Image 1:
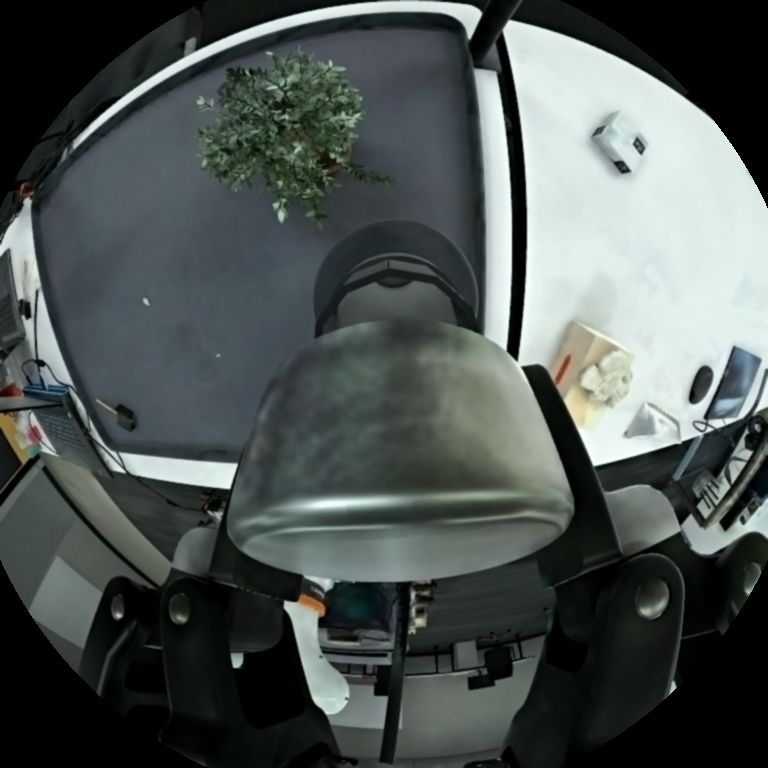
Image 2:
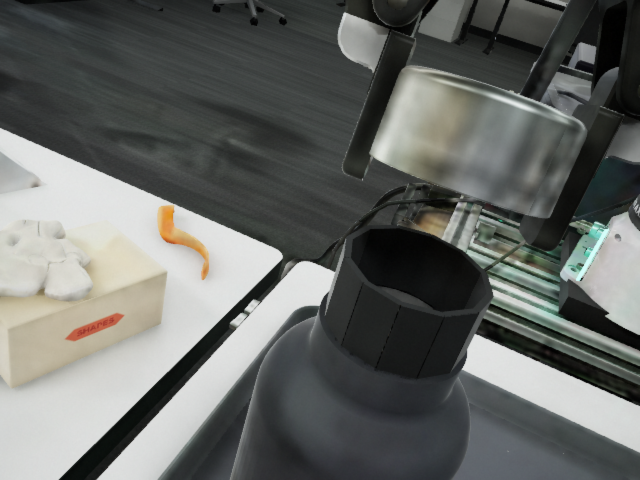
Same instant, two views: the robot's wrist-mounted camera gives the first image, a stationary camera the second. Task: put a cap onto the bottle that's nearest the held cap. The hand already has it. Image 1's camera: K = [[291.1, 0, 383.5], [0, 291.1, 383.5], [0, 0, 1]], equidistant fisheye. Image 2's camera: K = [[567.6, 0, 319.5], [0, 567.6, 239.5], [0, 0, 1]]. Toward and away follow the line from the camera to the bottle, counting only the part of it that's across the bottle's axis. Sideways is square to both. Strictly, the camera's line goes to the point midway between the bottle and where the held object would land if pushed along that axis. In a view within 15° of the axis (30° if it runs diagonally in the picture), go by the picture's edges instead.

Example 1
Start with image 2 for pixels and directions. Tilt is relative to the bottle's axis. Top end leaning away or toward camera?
away
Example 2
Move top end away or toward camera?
toward
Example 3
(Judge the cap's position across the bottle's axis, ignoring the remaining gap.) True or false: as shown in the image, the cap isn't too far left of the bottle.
True
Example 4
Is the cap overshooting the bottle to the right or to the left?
right
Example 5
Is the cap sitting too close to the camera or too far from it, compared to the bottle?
Too far
